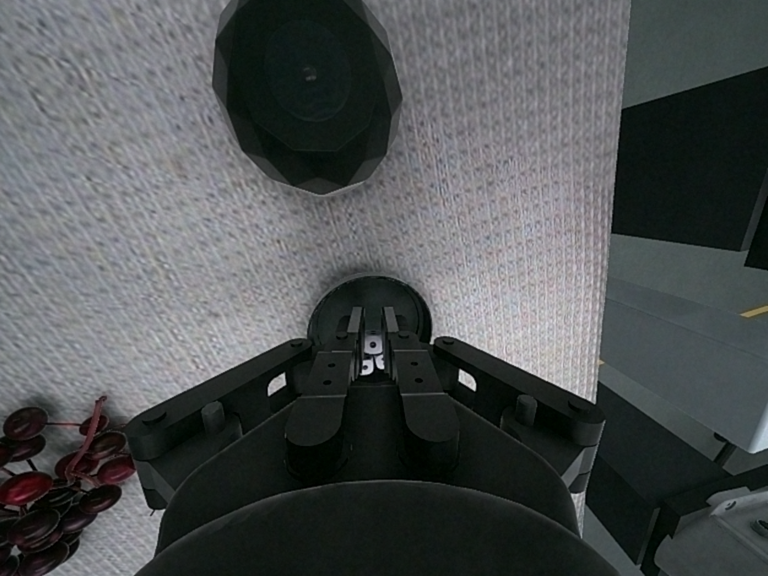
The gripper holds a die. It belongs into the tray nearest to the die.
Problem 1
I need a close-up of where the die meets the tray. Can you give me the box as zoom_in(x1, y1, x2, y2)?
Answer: zoom_in(240, 250, 450, 460)
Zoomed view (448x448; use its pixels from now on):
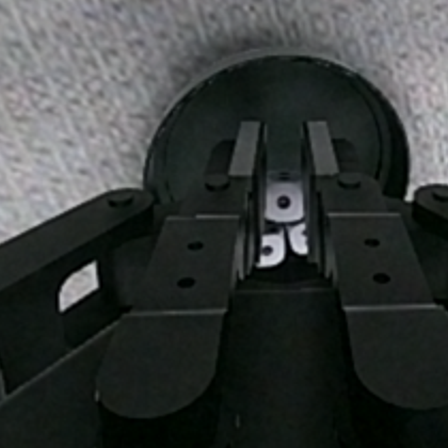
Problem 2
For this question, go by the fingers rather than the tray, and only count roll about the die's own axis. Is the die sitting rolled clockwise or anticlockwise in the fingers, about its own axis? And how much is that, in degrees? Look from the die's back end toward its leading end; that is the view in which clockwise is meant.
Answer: Clockwise, 2 degrees
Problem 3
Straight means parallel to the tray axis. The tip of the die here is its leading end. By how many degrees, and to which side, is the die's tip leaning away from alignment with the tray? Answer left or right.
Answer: 6 degrees, right
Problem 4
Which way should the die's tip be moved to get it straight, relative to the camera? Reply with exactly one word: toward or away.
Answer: toward
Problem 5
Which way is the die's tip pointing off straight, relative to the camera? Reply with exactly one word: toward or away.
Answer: away
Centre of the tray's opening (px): (282, 184)
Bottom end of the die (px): (283, 188)
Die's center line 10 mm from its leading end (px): (283, 200)
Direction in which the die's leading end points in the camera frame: [-0.03, -0.15, 0.99]
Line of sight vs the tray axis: 31 degrees
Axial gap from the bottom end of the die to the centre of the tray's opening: 1 mm
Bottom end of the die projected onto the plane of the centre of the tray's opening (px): (283, 186)
